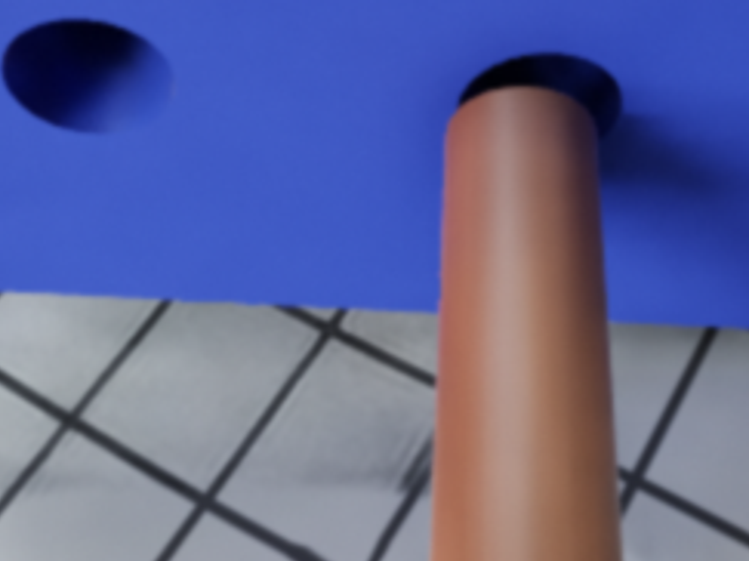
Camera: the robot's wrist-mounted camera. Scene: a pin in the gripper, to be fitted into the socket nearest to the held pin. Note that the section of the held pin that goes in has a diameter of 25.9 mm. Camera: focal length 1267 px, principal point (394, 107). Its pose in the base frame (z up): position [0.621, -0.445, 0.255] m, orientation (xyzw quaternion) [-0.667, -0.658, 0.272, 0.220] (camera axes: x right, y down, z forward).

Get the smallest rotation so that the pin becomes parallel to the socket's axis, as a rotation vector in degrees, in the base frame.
[0, 0, 4]

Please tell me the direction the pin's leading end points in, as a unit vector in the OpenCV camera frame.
[0.05, -0.76, 0.65]

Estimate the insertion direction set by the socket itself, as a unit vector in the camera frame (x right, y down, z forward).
[-0.02, -0.76, 0.65]

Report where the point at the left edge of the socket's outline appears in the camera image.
(457, 119)

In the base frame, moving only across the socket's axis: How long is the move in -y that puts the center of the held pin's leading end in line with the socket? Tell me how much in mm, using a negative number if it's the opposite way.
-3.4

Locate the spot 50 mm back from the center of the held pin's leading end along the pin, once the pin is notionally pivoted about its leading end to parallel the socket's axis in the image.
(549, 392)

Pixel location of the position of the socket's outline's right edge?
(622, 100)

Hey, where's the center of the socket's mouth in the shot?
(539, 109)

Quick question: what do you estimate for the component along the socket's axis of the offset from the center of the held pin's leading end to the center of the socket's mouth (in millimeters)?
2.4 mm

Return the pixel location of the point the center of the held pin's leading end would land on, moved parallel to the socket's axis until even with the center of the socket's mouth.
(519, 121)

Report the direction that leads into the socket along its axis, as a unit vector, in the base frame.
[-1.00, -0.03, 0.00]

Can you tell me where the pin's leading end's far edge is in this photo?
(526, 177)

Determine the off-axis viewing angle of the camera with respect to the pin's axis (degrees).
50°

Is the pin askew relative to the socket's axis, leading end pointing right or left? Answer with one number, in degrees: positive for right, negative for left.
4

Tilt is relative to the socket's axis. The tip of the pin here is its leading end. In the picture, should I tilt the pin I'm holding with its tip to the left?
Yes

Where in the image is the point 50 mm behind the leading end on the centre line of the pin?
(524, 393)

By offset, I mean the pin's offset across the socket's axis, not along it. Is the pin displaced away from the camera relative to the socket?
Yes

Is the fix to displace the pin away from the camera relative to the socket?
No
